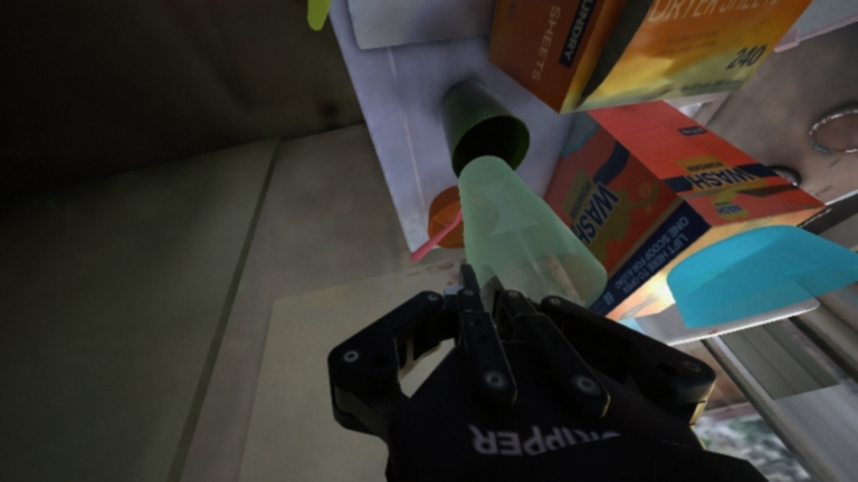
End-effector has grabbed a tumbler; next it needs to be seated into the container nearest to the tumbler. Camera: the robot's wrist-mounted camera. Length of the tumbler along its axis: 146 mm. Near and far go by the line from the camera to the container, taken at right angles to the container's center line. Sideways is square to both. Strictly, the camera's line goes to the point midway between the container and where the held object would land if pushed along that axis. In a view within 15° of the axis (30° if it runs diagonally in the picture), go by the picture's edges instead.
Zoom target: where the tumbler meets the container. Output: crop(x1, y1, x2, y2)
crop(340, 40, 690, 390)
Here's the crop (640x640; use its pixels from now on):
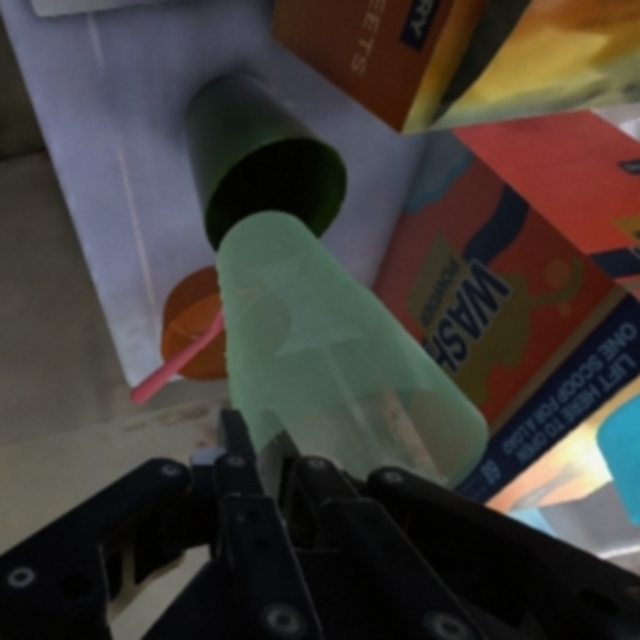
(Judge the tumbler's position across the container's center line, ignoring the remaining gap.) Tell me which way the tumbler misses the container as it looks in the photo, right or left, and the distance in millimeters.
Left, 17 millimeters
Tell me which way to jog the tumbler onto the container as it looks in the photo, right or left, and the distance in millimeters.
Right, 17 millimeters
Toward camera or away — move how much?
18 mm toward the camera.
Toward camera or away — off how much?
18 mm away from the camera.
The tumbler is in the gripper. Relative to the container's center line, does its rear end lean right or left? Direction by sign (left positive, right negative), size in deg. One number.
0
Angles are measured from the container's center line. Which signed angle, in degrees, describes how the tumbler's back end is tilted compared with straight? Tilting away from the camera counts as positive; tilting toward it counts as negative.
-12°
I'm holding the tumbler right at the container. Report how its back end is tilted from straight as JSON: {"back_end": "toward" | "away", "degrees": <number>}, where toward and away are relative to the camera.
{"back_end": "toward", "degrees": 12}
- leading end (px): (262, 255)
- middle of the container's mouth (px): (275, 208)
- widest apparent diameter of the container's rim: 152 px
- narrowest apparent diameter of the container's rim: 109 px
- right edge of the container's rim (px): (343, 167)
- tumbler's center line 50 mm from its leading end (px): (286, 306)
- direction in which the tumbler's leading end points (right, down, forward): [-0.07, -0.67, 0.74]
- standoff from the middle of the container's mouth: 8 mm
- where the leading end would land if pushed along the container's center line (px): (258, 246)
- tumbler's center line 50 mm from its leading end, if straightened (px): (294, 318)
